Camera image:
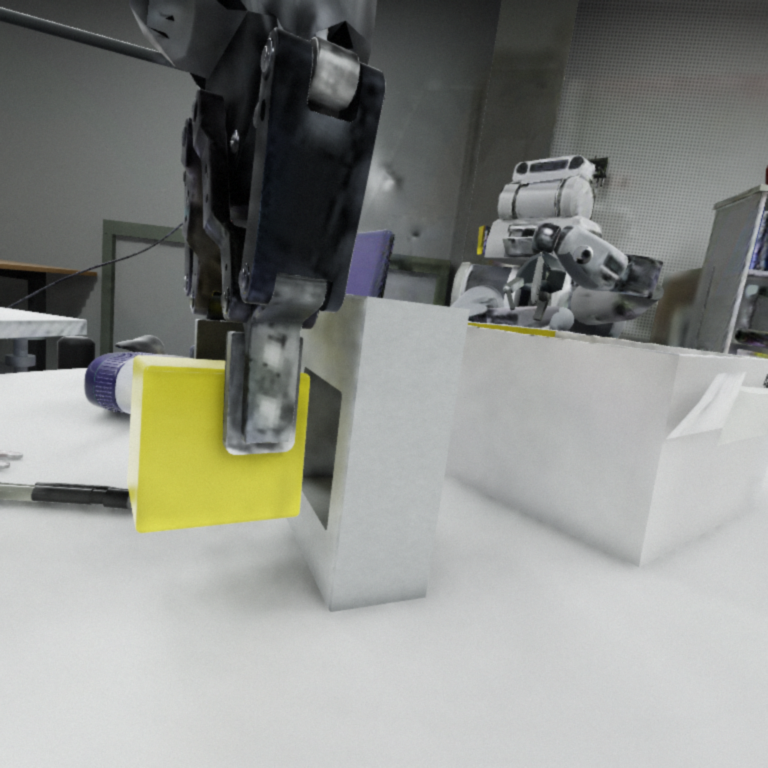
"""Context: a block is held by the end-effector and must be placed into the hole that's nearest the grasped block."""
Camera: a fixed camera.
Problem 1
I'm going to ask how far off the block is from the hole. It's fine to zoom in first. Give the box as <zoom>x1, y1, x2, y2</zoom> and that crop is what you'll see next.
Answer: <zoom>90, 270, 430, 610</zoom>
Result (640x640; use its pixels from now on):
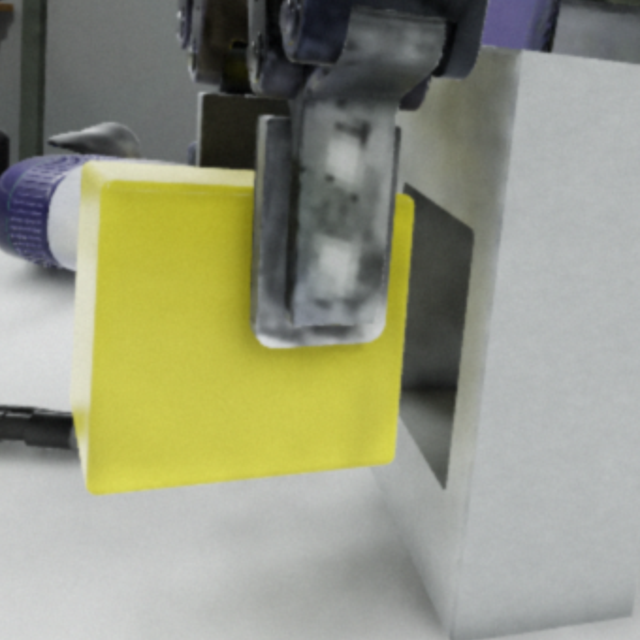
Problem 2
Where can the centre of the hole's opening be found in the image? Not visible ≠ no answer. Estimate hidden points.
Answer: (422, 321)
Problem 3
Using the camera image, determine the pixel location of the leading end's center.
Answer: (362, 305)
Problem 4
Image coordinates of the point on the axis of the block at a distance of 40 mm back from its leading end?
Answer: (145, 308)
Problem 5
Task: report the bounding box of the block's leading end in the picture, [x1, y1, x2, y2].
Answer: [318, 175, 418, 466]
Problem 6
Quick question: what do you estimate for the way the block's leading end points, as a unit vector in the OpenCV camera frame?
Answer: [0.86, 0.04, 0.51]
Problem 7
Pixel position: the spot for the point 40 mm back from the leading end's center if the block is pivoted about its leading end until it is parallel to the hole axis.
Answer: (143, 304)
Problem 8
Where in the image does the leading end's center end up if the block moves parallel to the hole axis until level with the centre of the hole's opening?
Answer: (424, 305)
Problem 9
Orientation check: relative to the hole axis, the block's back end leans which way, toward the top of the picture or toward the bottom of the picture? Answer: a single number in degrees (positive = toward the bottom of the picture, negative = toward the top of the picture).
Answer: 1
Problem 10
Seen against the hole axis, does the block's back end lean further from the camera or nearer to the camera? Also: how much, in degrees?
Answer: nearer, 7°
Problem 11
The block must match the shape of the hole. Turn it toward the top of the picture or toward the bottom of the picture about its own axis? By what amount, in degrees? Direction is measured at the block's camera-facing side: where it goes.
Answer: down, 6°
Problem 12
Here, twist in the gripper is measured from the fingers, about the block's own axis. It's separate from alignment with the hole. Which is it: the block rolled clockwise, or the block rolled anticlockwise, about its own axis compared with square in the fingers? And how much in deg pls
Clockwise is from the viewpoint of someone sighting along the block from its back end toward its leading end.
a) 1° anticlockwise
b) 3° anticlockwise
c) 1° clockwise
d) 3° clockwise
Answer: b
